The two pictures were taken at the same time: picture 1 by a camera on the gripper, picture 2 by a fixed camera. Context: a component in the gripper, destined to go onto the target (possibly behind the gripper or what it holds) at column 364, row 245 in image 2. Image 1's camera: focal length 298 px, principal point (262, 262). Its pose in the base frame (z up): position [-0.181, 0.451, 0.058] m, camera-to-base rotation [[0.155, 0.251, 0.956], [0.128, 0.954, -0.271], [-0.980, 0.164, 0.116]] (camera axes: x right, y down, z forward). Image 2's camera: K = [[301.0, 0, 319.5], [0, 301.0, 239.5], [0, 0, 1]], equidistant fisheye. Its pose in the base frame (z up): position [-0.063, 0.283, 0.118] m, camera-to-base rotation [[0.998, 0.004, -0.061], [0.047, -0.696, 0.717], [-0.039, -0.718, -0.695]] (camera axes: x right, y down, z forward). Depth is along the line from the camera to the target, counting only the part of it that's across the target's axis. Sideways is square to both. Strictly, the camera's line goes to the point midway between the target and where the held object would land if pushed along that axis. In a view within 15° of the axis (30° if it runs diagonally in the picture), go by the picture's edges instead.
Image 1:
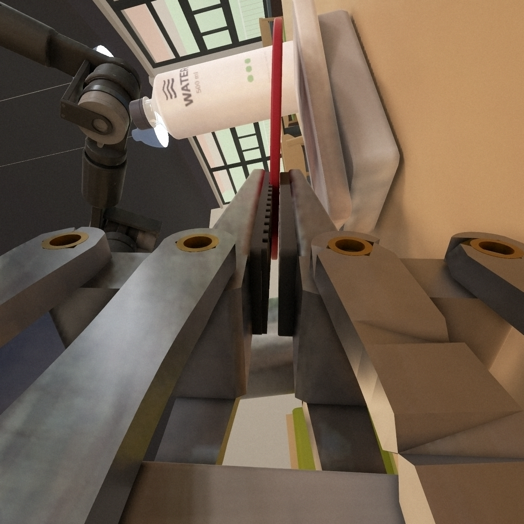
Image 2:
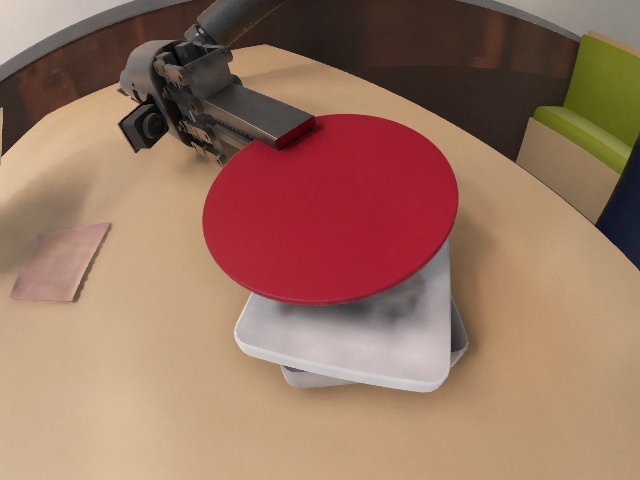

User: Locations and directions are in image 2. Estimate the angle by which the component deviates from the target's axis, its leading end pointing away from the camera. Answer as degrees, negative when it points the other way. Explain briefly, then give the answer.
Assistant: Leading end at (325, 185)
10 mm back along its center line: (321, 164)
If it were straight, that would be at (324, 161)
The difference has a component of 2.4 px nearer to the camera
At about 1.47 px/mm, that's 2.4 / 1.47 = 1.6 mm
Its back end leans asin(1.6 / 10) = 9° that way, so its leading end points further from the camera
Answer: +9
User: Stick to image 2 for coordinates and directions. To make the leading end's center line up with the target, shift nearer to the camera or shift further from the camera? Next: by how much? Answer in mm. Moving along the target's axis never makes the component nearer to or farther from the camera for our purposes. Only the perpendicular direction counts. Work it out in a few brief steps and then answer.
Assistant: Image 2: leading end at (325, 185), target at (364, 245)
Image 1: leading end at (279, 154), target at (308, 138)
Let g be the gap along the axis, d the offset away from image 2's camera, and s the offset to the right in image 2
s ≈ -14.0 mm
In image 2 it looks 20.0 mm out along the axis: 0.71 g + 0.7 d + 0.07 s = 20.0
In image 1 it looks 13.1 mm out along the axis: 1.0 g - 0.06 d + 0.08 s = 13.1
Solving: g = 15.1 mm, d = 14.7 mm
Answer: Nearer, 14.7 mm
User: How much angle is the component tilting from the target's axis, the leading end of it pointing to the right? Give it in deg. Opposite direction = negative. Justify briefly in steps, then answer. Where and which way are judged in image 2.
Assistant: Leading end at (325, 185)
10 mm back along its center line: (321, 164)
If it were straight, that would be at (324, 161)
The difference has a component of 3.3 px to the left
At about 2.98 px/mm, that's 3.3 / 2.98 = 1.1 mm
Its back end leans asin(1.1 / 10) = 6° that way, so its leading end points to the right
Answer: +6
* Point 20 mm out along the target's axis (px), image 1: (268, 146)
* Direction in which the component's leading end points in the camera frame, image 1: [1.00, 0.02, -0.05]
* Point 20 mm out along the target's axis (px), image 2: (367, 199)
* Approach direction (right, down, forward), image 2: [0.04, 0.72, 0.69]
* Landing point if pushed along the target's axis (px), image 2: (326, 218)
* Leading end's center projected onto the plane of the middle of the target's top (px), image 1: (314, 146)
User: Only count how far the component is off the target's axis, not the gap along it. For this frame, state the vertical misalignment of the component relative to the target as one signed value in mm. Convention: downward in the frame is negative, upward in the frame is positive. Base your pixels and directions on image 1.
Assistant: -4.2 mm
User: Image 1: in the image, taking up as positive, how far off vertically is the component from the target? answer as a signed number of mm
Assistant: -4.2 mm
